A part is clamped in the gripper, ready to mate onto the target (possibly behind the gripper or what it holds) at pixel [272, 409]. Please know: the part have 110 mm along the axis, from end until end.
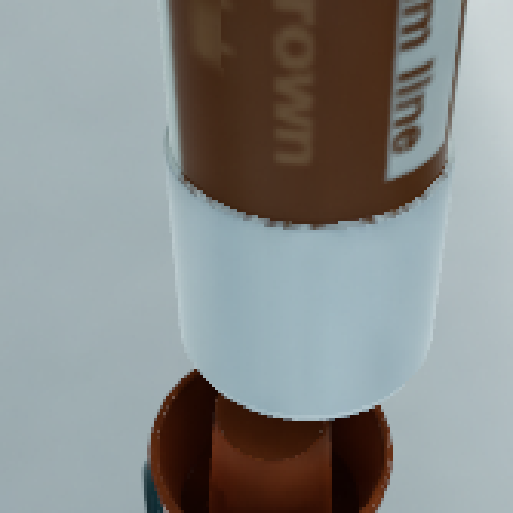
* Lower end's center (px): (306,332)
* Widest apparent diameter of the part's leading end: 249 px
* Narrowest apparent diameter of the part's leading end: 175 px
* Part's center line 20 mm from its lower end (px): (312,88)
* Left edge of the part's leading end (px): (181,328)
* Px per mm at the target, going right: 13.7
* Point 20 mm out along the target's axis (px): (278,233)
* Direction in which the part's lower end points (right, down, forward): [-0.03, 0.68, 0.73]
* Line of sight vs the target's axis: 31°
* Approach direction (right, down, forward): [-0.06, 0.53, 0.84]
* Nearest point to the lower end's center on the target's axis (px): (273,374)
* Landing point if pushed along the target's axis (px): (304,368)
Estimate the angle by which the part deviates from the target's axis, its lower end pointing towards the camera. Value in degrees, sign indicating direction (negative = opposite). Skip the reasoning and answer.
+11
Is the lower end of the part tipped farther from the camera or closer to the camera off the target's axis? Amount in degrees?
Closer, 11°
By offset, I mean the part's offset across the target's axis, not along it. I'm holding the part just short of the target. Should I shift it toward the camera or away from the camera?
I should shift it toward the camera.
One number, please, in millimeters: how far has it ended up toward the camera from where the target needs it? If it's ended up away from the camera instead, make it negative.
-3.7 mm
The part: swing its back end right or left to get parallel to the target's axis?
Right
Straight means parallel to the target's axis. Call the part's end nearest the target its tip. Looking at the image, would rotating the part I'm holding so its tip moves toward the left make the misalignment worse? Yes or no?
No
